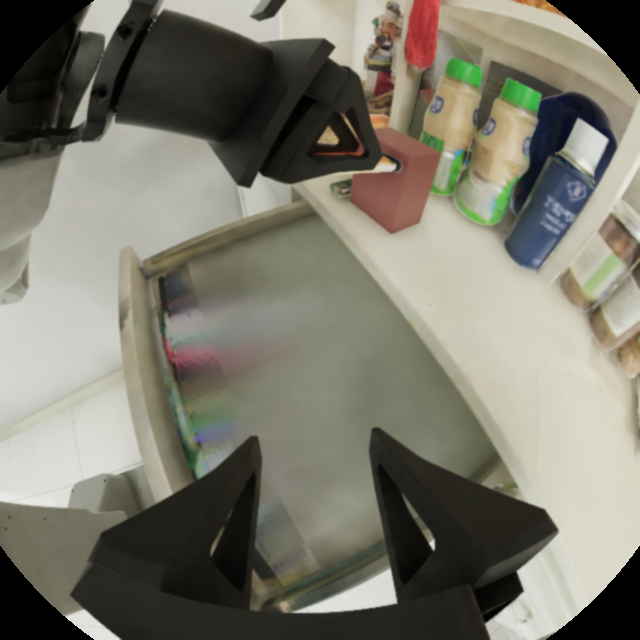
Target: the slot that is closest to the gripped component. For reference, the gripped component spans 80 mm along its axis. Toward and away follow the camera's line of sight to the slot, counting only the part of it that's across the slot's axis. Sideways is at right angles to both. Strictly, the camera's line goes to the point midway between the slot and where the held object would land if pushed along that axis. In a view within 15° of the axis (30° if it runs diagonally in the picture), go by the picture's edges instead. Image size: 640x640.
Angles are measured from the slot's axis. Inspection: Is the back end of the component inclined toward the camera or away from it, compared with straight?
The back end is inclined 4° toward the camera.
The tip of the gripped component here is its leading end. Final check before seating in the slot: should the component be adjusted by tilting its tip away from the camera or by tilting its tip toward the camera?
It should be adjusted by tilting its tip 4° toward the camera.
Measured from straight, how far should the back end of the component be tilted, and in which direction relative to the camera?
4°, away from the camera
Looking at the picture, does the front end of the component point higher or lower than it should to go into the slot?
lower
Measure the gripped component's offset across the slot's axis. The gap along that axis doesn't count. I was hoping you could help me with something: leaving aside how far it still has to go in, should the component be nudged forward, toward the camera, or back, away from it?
back
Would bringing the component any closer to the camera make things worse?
Yes
